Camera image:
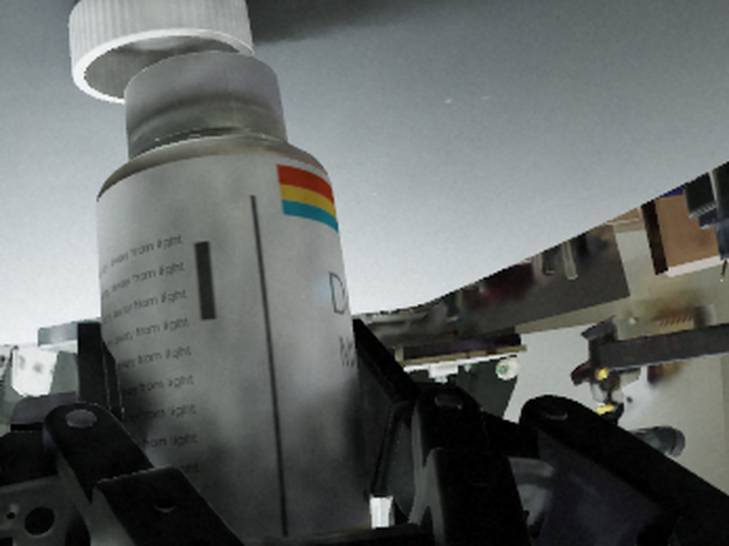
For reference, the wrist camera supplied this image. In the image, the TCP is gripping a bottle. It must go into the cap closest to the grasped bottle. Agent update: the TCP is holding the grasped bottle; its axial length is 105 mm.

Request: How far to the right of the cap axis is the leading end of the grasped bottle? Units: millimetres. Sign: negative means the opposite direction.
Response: 8

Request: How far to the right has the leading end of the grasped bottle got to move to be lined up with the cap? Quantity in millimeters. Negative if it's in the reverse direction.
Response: -8

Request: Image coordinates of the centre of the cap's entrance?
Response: [163, 71]

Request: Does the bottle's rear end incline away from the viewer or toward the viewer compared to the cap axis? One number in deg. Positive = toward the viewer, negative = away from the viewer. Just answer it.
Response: 7

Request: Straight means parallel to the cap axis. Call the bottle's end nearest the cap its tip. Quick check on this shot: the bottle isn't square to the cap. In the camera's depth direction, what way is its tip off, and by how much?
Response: Away from the camera, 7°

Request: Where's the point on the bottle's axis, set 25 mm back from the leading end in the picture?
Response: [213, 195]

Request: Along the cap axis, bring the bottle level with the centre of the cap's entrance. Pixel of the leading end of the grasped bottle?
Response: [199, 79]

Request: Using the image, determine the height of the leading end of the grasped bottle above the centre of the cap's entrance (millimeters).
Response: 3

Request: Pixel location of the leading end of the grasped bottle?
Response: [201, 92]

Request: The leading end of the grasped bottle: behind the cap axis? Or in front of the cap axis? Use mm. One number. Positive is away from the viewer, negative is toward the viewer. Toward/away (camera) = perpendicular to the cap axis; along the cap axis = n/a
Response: 7

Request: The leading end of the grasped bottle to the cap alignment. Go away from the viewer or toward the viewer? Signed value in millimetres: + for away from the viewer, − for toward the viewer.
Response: -7

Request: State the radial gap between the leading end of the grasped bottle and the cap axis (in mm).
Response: 10
